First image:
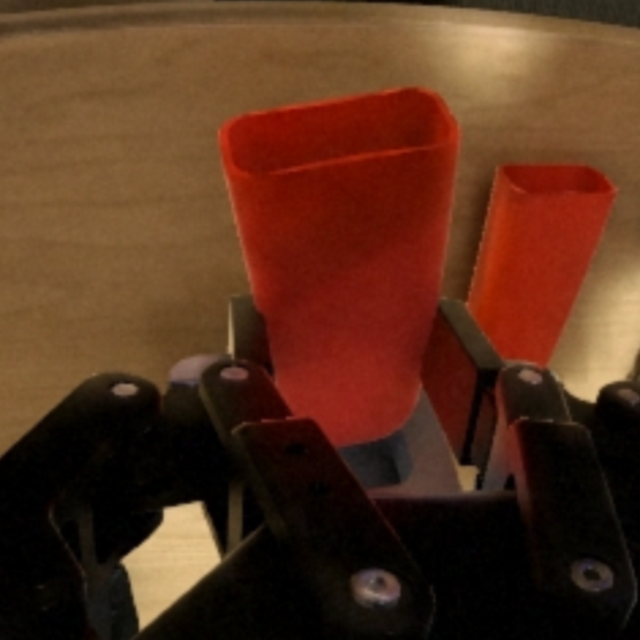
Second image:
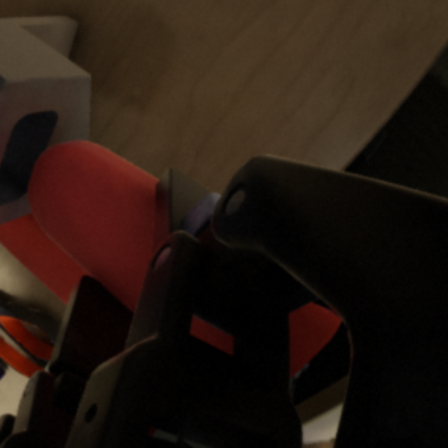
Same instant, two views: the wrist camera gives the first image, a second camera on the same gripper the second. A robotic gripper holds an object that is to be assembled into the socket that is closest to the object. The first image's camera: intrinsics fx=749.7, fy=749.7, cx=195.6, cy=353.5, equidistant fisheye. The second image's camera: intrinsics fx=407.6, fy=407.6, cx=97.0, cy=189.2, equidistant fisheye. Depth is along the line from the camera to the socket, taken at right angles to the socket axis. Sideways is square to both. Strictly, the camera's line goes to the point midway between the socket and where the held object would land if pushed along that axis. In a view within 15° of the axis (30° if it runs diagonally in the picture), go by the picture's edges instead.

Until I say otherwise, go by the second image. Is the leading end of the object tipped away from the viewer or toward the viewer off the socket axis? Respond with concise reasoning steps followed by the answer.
If it were straight, the object would be seen about 62° from end-on
It's seen about 59° from end-on
Its tail end leans 62 - 59 = 3° toward the viewer, so its leading end points away from the viewer
So: Away
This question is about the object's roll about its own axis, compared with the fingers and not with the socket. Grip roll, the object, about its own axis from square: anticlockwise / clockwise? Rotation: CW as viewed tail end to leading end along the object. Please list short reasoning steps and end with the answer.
Across its leading end, its midline runs from (36, 191) to (51, 145)
Square in the fingers, that would run from (34, 192) to (53, 145)
So it's rolled about 7° anticlockwise
So: Anticlockwise
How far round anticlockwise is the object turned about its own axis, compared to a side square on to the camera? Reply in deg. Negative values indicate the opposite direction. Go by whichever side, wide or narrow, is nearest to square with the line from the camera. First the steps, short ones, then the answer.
Across its leading end, its midline runs from (36, 191) to (51, 145)
Square to the camera, that would run from (27, 191) to (60, 147)
So it's rolled about 34° anticlockwise
So: 34
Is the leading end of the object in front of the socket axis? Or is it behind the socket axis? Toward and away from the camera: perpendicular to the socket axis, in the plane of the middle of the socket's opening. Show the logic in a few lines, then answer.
The second image: leading end at (43, 169), socket at (22, 161)
The first image: leading end at (349, 424), socket at (342, 460)
Let g be the gap along the axis, d the offset away from the second image's camera, and s the offset downward in the second image
s ≈ -3.0 mm
In the second image it looks 7.5 mm out along the axis: 0.86 g + 0.52 d + 0.01 s = 7.5
In the first image it looks 10.6 mm out along the axis: 0.45 g + 0.85 d - 0.26 s = 10.6
Solving: g = 2.6 mm, d = 10.2 mm
So: Behind
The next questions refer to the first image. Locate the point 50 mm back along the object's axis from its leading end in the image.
(347, 317)
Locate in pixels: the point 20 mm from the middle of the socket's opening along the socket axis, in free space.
(349, 426)
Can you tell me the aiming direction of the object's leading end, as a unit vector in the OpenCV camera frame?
[0.18, 0.57, 0.80]
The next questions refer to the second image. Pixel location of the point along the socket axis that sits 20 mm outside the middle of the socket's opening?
(61, 198)
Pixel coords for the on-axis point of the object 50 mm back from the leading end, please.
(156, 253)
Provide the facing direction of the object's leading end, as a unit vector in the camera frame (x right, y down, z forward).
[-0.74, -0.54, 0.39]
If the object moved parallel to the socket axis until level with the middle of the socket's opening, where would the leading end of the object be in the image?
(38, 164)
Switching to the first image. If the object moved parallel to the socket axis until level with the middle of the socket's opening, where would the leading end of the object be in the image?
(349, 429)
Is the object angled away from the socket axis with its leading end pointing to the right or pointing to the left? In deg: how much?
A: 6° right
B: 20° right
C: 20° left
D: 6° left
A
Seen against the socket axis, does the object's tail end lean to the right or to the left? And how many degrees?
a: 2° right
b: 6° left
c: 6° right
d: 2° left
b
